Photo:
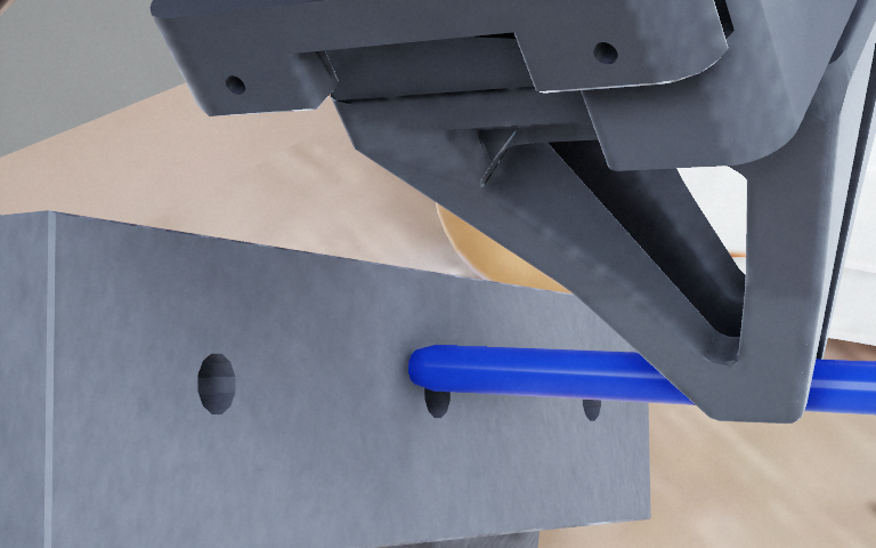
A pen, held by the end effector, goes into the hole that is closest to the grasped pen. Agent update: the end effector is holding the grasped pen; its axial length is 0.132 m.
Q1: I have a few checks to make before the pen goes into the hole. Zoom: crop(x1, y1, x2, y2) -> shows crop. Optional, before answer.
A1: crop(360, 240, 590, 470)
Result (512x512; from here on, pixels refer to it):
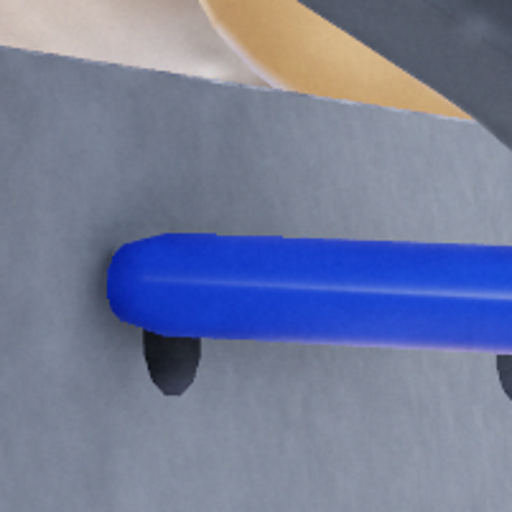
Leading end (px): (127, 282)
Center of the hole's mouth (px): (172, 340)
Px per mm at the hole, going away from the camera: 6.6
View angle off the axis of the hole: 59°
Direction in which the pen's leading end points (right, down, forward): [-0.86, -0.01, 0.52]
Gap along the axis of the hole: 1.0 mm
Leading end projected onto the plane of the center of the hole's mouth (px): (116, 282)
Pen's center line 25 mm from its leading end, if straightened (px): (424, 271)
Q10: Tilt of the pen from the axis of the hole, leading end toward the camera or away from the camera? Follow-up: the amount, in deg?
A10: Away, 1°
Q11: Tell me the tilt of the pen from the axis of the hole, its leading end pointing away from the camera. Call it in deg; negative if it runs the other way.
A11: 1
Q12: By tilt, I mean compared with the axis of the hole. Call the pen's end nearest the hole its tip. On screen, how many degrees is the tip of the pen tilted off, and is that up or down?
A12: 4°, up
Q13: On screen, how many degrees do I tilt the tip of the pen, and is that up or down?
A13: 4°, down
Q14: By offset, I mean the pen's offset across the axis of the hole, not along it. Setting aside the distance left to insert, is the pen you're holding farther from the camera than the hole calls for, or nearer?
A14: Nearer
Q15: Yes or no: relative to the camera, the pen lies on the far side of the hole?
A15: No
